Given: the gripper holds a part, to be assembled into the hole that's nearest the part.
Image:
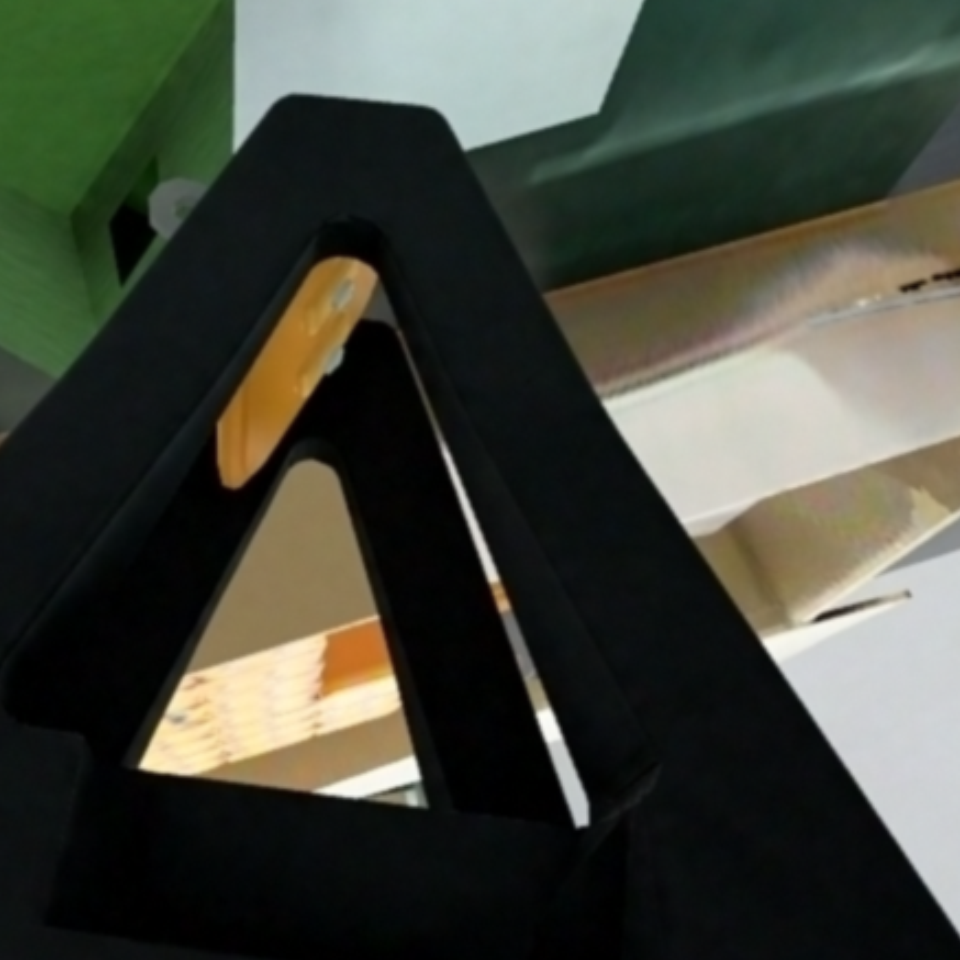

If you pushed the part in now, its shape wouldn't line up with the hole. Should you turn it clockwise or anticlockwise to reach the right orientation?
Turn it anticlockwise.

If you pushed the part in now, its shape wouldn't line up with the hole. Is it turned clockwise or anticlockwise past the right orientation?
It's turned clockwise past it.

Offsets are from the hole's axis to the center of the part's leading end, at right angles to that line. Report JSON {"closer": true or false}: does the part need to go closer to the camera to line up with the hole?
{"closer": false}

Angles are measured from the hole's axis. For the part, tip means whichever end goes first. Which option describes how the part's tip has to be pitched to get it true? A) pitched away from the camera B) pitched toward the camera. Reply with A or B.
B
